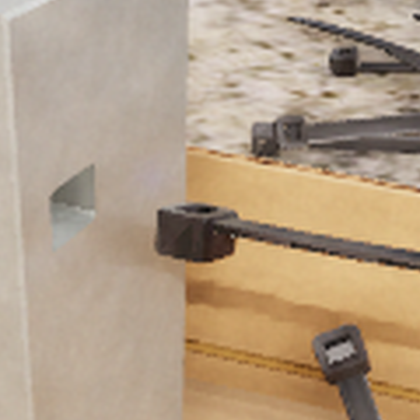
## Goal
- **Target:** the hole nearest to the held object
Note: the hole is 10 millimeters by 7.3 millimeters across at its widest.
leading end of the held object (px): [165, 226]
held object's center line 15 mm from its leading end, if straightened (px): [291, 256]
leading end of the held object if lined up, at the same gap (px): [164, 228]
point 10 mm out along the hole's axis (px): [154, 225]
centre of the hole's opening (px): [73, 206]
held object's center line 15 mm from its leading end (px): [290, 242]

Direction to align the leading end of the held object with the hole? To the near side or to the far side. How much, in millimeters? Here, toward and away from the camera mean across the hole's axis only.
0.2 mm to the near side

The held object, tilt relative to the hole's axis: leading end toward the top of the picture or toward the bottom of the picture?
down

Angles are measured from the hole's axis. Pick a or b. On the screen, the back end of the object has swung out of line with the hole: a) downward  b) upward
b
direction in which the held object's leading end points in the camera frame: [-0.94, -0.15, 0.29]
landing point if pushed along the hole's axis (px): [75, 204]
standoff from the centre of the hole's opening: 11.3 mm
